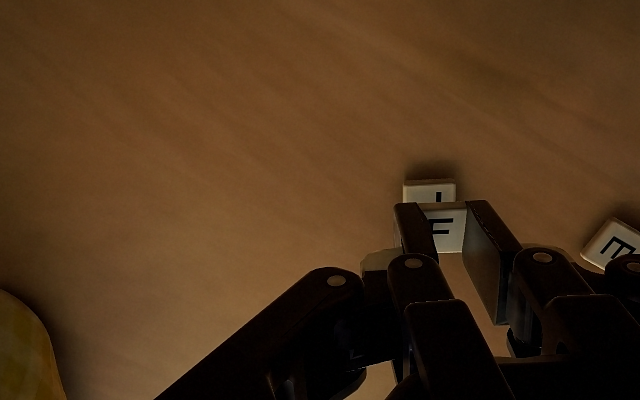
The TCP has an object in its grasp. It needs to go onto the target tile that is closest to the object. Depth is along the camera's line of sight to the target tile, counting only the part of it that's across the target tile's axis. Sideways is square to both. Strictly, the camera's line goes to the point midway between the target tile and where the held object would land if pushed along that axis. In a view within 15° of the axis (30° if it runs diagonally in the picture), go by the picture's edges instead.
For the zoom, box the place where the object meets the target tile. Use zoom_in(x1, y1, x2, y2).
zoom_in(320, 110, 490, 280)
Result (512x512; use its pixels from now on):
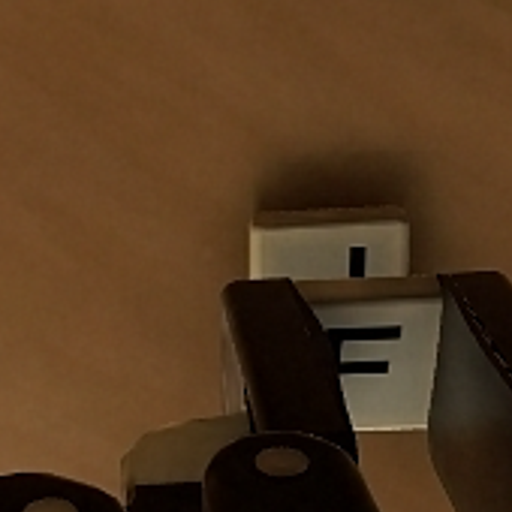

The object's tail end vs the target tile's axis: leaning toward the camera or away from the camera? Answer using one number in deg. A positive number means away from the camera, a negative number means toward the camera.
14

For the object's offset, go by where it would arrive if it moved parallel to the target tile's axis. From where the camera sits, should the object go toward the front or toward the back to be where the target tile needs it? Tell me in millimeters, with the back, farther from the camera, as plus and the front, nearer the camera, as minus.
+4.7 mm

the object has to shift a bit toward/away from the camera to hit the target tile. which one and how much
away, 4.7 mm

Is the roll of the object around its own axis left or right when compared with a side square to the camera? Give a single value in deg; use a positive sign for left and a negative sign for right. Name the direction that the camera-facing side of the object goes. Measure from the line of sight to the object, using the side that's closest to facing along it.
-17
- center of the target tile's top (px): (330, 291)
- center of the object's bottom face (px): (353, 343)
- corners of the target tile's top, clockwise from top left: (252, 222), (412, 213), (407, 358), (252, 366)
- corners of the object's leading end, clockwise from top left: (269, 276), (453, 269), (431, 406), (259, 412)
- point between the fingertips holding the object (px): (357, 360)
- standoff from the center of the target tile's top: 0.0241 m
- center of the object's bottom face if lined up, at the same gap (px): (371, 379)
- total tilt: 15°
